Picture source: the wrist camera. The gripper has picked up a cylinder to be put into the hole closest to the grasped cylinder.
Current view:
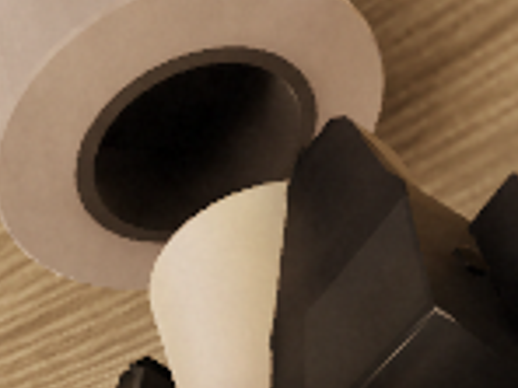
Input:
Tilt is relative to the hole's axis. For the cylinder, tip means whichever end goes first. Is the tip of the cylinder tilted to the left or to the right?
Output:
The tip is tilted to the right.

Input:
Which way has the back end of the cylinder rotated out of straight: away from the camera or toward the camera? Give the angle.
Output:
Toward the camera, 6°

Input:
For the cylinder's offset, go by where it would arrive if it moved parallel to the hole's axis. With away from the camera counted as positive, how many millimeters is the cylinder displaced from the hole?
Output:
2 mm

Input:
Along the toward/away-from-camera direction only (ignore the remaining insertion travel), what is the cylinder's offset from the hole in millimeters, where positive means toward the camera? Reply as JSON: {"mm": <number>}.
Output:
{"mm": -2}
